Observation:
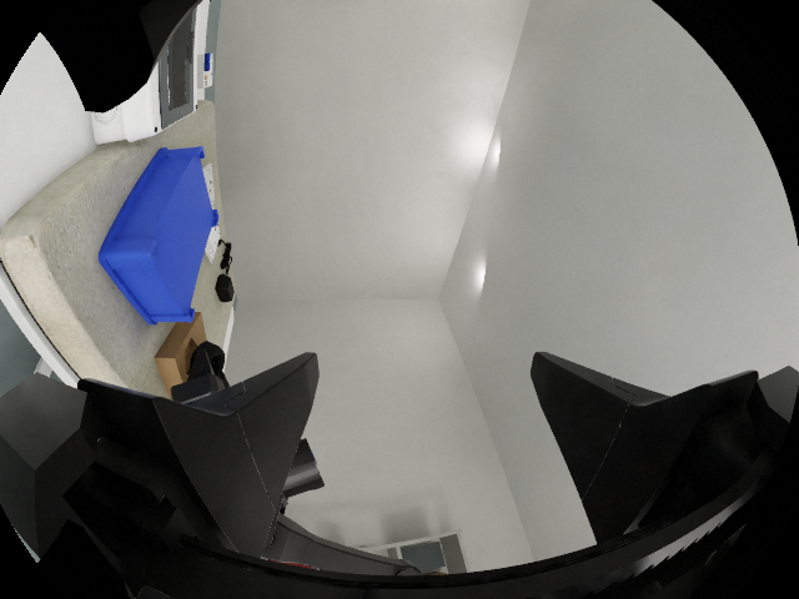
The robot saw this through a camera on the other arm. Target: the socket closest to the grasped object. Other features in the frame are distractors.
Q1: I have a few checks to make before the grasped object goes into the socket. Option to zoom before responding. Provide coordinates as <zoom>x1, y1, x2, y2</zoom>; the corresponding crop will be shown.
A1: <zoom>140, 310, 270, 440</zoom>
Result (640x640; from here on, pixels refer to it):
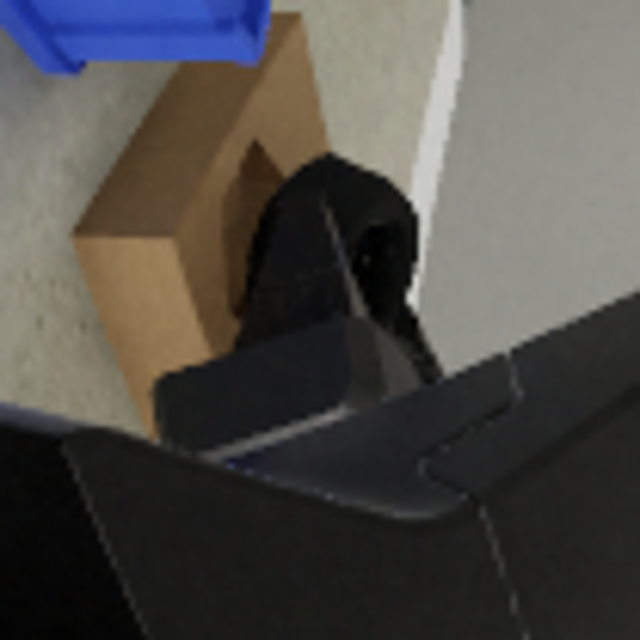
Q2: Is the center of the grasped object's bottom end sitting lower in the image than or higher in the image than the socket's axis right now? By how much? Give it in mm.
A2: 1.0 mm higher
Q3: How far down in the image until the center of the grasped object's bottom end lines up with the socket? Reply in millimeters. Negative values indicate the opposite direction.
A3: +1.0
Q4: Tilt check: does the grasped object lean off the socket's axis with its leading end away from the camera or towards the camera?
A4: Away
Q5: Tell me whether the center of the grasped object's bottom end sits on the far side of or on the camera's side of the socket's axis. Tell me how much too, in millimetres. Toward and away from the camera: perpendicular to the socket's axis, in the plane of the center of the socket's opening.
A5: Can't tell exactly from this view: probably between 14.0 mm to the camera's side and 8.0 mm to the far side. A closer look or another angle would help.
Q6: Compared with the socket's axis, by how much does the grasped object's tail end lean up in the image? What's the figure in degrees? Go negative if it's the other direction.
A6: -20
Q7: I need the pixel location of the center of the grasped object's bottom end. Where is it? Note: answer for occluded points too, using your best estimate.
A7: (299, 242)
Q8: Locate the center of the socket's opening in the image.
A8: (259, 243)
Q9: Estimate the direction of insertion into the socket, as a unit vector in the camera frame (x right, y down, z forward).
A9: [-0.96, 0.00, -0.27]
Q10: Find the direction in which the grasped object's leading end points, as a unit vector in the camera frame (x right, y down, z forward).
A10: [-0.96, -0.29, 0.02]
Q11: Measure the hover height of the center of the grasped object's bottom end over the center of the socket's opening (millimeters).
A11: 13.5
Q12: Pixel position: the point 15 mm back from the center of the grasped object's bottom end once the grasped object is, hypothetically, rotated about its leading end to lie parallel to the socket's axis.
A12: (342, 243)
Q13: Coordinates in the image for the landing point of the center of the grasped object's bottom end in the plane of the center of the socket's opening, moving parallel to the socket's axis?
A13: (260, 240)
